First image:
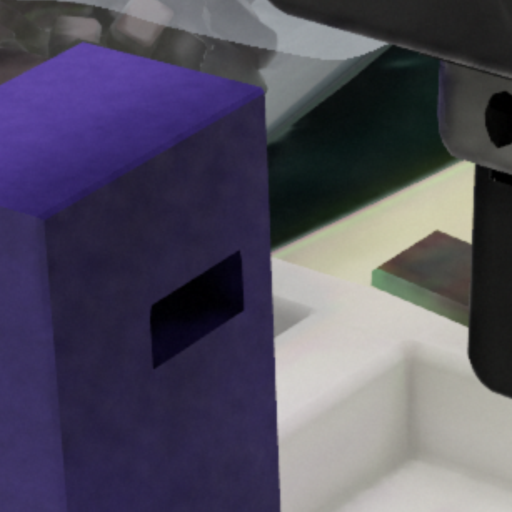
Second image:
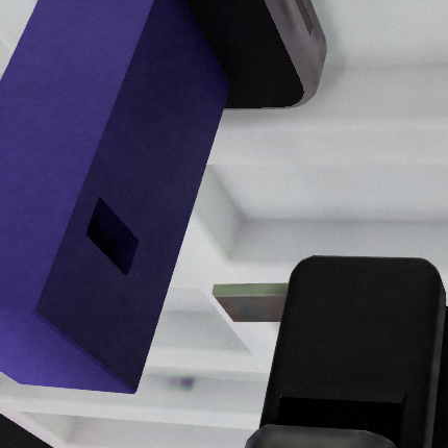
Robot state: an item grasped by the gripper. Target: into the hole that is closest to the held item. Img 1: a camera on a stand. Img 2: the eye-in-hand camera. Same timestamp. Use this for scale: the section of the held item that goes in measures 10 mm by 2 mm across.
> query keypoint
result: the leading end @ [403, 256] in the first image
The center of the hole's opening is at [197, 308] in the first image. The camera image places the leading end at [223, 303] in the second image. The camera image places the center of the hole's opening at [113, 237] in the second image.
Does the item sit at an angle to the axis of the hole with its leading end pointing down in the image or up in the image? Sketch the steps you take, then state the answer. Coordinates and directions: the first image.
Leading end at [403, 256]
10 mm back along its center line: [491, 293]
If it were straight, that would be at [493, 282]
The difference has a component of 10.8 px down in the image
At about 10.79 px/mm, that's 10.8 / 10.79 = 1.0 mm
Its tail end leans asin(1.0 / 10) = 6° that way, so its leading end points up in the image
Final answer: Up
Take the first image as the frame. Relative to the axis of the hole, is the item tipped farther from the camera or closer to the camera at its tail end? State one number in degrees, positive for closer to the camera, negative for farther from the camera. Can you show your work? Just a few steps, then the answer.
Leading end at [403, 256]
10 mm back along its center line: [491, 293]
If it were straight, that would be at [493, 282]
The difference has a component of 0.9 px farther from the camera
At about 5.19 px/mm, that's 0.9 / 5.19 = 0.2 mm
Its tail end leans asin(0.2 / 10) = 1° that way, so its leading end points closer to the camera
Final answer: -1
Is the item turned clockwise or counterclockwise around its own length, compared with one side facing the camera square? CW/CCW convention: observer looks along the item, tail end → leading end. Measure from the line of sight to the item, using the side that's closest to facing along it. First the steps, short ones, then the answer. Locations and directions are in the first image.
Across its leading end, its midline runs from [402, 265] to [404, 247]
Square to the camera, that would run from [399, 266] to [407, 246]
So it's rolled about 35° counterclockwise
Final answer: Counterclockwise
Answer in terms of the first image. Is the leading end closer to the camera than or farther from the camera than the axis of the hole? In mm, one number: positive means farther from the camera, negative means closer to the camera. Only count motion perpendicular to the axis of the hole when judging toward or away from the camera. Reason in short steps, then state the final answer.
The first image: leading end at [403, 256], hole at [197, 308]
The second image: leading end at [223, 303], hole at [113, 237]
Let g be the gap along the axis, d the offset away from the first image's camera, and s the offset downward in the first image
s ≈ -10.7 mm
In the first image it looks 17.0 mm out along the axis: 0.83 g + 0.56 d + 0.01 s = 17.0
In the second image it looks 9.5 mm across the axis (down is positive): -0.87 d - 0.49 s = 9.5
Solving: g = 23.9 mm, d = -4.9 mm
Final answer: -4.9
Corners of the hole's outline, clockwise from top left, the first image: [149, 306], [241, 248], [244, 310], [153, 369]
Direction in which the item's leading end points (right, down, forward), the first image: [-0.73, -0.35, 0.59]
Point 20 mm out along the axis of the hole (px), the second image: [222, 242]
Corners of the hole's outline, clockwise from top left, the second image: [99, 195], [139, 240], [127, 277], [85, 234]
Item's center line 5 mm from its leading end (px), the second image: [254, 303]
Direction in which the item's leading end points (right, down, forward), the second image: [-0.99, 0.03, 0.16]
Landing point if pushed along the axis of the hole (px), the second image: [86, 295]
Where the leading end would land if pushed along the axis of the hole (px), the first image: [203, 198]
